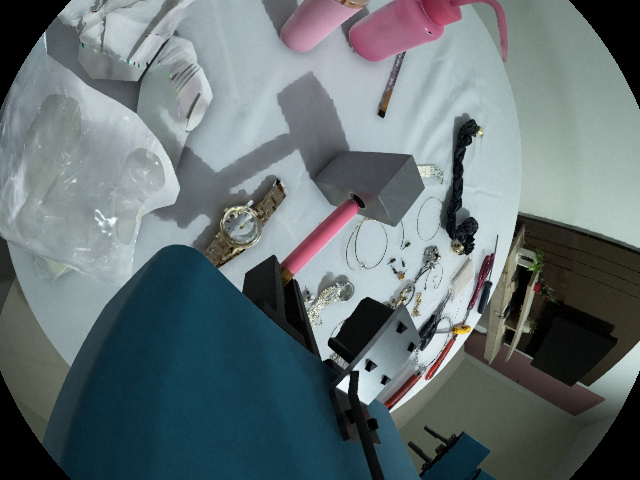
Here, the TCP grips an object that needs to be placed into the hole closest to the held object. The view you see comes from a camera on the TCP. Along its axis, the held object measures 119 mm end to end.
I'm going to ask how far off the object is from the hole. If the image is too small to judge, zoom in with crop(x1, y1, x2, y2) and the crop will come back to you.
crop(290, 180, 390, 280)
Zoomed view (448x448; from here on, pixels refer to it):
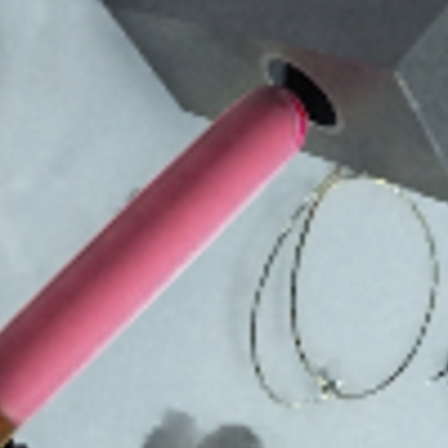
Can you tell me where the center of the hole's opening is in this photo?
[301, 93]
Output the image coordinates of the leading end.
[294, 100]
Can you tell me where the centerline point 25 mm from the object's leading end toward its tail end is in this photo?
[193, 199]
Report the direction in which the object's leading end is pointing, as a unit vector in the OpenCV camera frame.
[0.68, -0.68, 0.28]
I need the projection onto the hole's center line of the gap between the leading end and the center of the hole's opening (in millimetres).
2 mm
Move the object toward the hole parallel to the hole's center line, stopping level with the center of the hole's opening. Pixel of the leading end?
[301, 92]
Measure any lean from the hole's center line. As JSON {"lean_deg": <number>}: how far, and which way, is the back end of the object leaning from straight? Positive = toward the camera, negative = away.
{"lean_deg": 8}
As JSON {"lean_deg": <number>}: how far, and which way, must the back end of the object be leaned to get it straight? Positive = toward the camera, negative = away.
{"lean_deg": -8}
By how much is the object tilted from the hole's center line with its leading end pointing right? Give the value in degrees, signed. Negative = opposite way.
+3
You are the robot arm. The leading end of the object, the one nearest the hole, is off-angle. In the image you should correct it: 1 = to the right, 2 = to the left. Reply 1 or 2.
2
